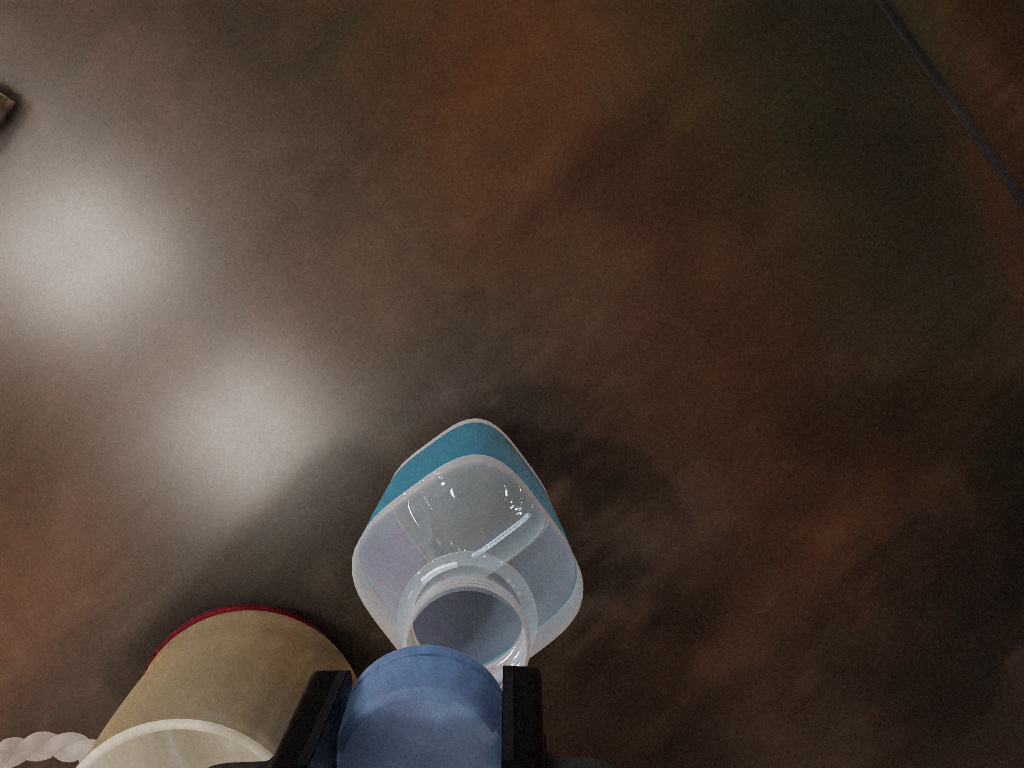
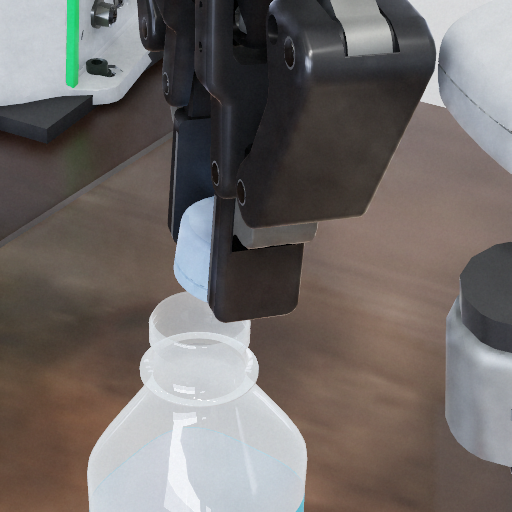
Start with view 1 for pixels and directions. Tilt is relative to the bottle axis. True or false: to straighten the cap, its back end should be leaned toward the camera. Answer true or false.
true
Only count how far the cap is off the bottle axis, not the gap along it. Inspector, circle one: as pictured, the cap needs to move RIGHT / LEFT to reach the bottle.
Right
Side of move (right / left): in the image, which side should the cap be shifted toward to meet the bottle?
Right
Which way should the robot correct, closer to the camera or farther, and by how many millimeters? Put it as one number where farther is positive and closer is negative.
-7 mm
